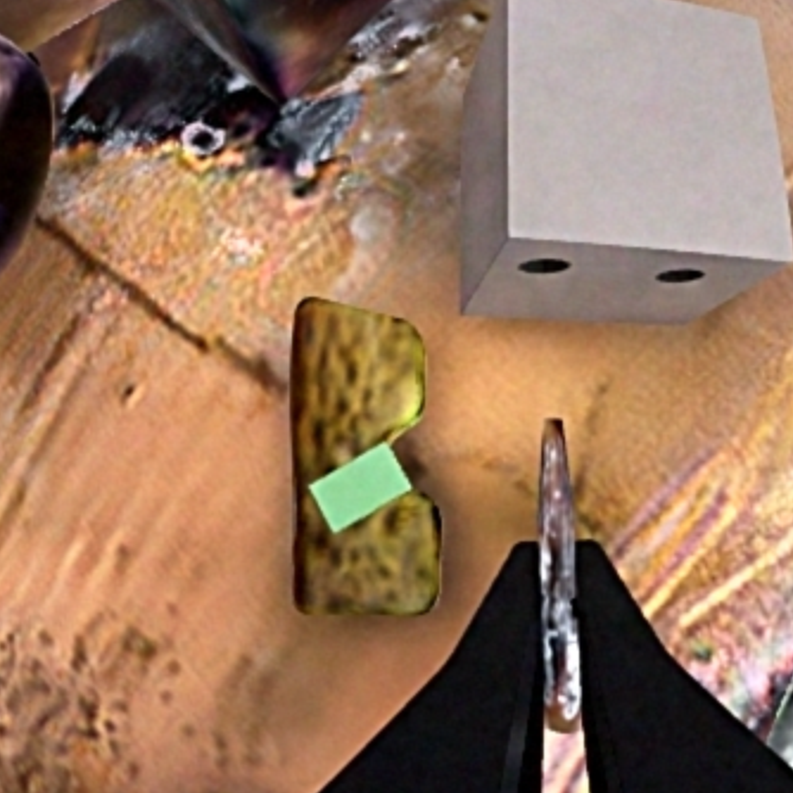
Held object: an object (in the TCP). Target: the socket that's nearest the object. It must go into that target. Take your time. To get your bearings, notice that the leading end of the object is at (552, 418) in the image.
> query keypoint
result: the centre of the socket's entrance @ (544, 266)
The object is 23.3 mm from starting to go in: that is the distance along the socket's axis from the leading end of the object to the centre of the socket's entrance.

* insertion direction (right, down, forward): [-0.04, -0.98, 0.20]
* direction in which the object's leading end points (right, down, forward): [-0.03, -1.00, -0.04]

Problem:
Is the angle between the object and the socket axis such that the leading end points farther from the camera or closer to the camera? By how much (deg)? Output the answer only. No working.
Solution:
14 deg closer

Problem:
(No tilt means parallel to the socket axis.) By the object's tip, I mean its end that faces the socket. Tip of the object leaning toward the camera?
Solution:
Yes
